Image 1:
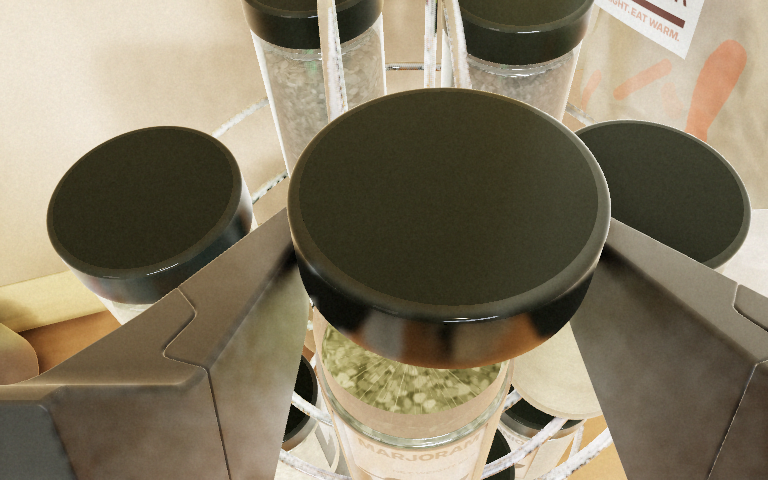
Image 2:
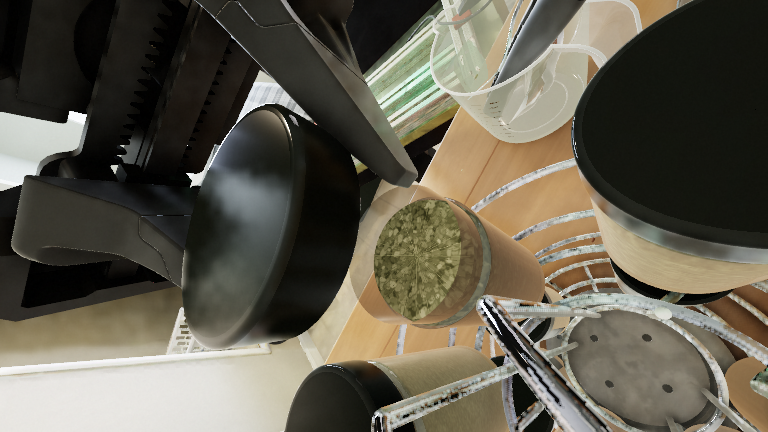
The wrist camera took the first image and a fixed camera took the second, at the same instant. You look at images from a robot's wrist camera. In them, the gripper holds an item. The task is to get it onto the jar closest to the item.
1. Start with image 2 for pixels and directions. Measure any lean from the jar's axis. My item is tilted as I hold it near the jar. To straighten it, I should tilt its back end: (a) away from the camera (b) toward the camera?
a
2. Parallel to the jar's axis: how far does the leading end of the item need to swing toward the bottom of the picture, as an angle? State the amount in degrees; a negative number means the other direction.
+3
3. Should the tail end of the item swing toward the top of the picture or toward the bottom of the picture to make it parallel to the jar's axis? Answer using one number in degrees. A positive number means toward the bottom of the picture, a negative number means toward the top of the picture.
-3
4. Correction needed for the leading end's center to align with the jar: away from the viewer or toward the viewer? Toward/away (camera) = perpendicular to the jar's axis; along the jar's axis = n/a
toward
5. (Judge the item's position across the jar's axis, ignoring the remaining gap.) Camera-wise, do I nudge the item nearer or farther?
nearer
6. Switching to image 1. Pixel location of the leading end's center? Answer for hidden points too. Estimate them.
(442, 239)
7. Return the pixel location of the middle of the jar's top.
(414, 339)
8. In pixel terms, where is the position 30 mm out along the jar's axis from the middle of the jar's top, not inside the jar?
(412, 263)
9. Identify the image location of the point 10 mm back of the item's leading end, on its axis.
(445, 193)
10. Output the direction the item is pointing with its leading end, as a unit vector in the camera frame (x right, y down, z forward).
[0.03, 0.64, 0.77]
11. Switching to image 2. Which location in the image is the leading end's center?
(286, 227)
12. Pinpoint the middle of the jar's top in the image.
(416, 255)
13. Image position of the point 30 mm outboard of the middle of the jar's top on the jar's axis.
(345, 234)
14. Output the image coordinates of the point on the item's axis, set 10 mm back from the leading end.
(239, 218)
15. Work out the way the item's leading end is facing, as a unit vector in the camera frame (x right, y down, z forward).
[0.62, 0.22, 0.75]
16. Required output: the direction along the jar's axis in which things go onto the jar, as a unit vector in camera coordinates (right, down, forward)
[0.65, 0.28, 0.70]
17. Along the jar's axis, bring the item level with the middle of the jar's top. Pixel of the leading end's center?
(402, 258)
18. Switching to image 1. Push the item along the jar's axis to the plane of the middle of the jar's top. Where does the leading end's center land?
(436, 352)
